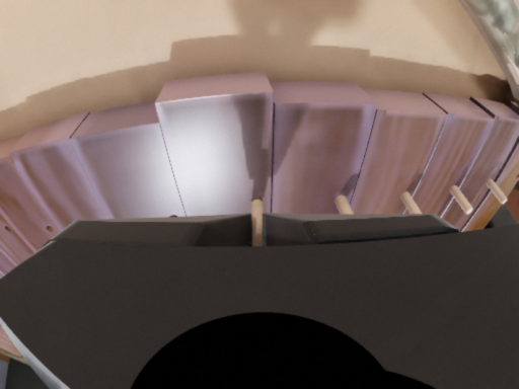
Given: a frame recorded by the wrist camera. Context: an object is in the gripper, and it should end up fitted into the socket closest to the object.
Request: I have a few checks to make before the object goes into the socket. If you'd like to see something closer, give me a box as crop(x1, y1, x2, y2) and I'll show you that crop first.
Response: crop(220, 150, 330, 260)
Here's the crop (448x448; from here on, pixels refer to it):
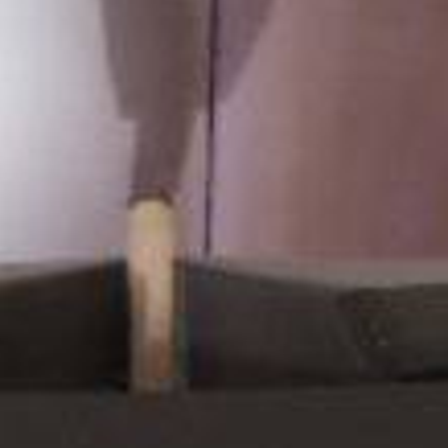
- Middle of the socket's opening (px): [150, 204]
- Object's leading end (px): [149, 216]
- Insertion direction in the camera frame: [-0.12, -0.70, 0.71]
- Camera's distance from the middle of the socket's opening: 11.8 cm
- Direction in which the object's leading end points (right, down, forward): [-0.02, -0.66, 0.75]
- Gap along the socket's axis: 2.4 mm
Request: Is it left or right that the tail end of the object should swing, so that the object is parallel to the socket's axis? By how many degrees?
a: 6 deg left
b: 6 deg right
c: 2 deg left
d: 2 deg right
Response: b
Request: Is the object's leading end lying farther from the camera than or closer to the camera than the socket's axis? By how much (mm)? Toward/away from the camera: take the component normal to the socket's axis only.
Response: Closer, 0.6 mm
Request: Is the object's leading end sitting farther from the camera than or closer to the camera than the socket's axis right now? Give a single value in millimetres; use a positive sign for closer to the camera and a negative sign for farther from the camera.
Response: 0.6
